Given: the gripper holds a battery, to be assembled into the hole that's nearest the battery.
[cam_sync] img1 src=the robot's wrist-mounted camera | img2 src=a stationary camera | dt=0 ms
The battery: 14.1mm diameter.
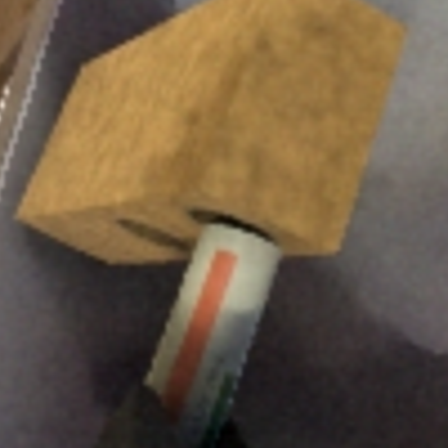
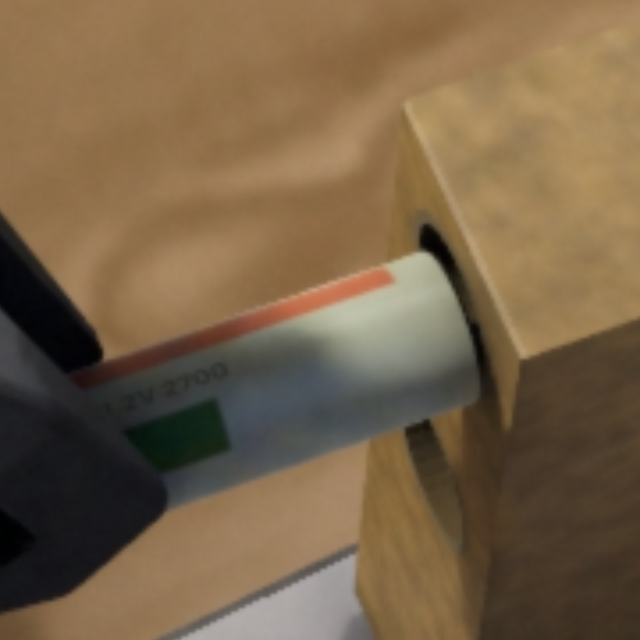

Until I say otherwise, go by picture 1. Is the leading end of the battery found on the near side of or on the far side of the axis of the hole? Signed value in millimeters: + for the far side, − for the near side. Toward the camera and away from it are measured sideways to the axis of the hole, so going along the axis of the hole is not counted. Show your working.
Picture 1: leading end at (243, 236), hole at (230, 227)
Picture 2: leading end at (456, 324), hole at (452, 303)
Let g be the gap along the axis, d the offset away from picture 1's camera, and s the offset to the right in picture 1
s ≈ 2.7 mm
In picture 1 it looks 0.7 mm out along the axis: 0.98 g + 0.22 d = 0.7
In picture 2 it looks 1.9 mm across the axis (down is positive): 0.75 d + 0.67 s = 1.9
Solving: g = 0.7 mm, d = 0.1 mm
=> 0.1
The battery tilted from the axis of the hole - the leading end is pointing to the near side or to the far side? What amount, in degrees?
1° to the far side
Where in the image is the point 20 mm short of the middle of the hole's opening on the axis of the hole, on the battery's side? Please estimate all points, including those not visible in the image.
(190, 333)
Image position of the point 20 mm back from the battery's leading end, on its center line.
(205, 343)
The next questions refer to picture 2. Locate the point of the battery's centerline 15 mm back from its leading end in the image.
(299, 378)
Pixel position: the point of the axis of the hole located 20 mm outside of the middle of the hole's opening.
(243, 377)
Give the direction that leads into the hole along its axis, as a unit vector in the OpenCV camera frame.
[0.92, -0.31, 0.25]
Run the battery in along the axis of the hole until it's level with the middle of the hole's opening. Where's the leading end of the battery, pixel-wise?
(463, 321)
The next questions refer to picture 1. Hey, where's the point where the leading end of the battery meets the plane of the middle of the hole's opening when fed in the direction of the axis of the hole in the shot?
(245, 232)
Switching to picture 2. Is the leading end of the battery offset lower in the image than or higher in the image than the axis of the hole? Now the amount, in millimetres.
1.9 mm lower
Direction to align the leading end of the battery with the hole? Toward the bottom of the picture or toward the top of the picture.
Up
